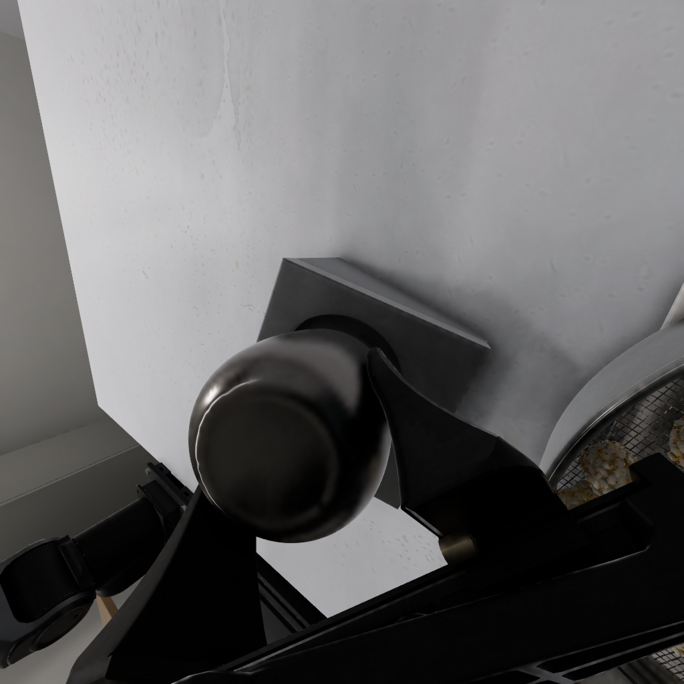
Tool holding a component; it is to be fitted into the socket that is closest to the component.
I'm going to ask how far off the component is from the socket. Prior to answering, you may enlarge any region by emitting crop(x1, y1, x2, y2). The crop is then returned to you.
crop(150, 250, 440, 540)
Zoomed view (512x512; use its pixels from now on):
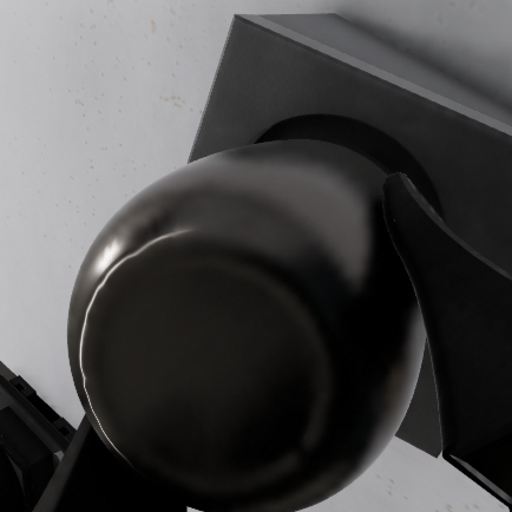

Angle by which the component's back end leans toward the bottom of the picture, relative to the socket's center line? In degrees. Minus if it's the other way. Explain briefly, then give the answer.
Leading end at [309, 250]
50 mm back along its center line: [253, 321]
If it were straight, that would be at [239, 337]
The difference has a component of 17.7 px toward the top of the picture
At about 4.14 px/mm, that's 17.7 / 4.14 = 4.3 mm
Its back end leans asin(4.3 / 50) = 5° that way, so its leading end points toward the bottom of the picture
=> -5

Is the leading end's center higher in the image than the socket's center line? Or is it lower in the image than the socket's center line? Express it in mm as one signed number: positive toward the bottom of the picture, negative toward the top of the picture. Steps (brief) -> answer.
Leading end at [309, 250], socket at [325, 231]
Gap along the axis ≈ 6.1 mm
Pushed straight in, it lands at [315, 243]
Its miss has a component of 12.5 px toward the bottom of the picture
Scale that way ≈ 3.01 px/mm
Offset = 12.5 / 3.01 = 4.2 mm
=> 4.2

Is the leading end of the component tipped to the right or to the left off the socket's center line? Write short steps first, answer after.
Leading end at [309, 250]
50 mm back along its center line: [253, 321]
If it were straight, that would be at [239, 337]
The difference has a component of 14.0 px to the right
At about 4.3 px/mm, that's 14.0 / 4.3 = 3.3 mm
Its back end leans asin(3.3 / 50) = 4° that way, so its leading end points to the left
=> left

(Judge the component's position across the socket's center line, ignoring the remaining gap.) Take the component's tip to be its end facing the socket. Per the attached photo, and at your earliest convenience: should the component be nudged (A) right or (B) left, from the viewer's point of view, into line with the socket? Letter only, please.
A

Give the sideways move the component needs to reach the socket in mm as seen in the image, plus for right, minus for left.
+3.3 mm
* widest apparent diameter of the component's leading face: 231 px
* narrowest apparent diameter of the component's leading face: 215 px
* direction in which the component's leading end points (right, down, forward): [0.19, -0.15, 0.97]
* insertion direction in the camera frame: [0.26, -0.23, 0.94]
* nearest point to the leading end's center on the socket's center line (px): [319, 239]
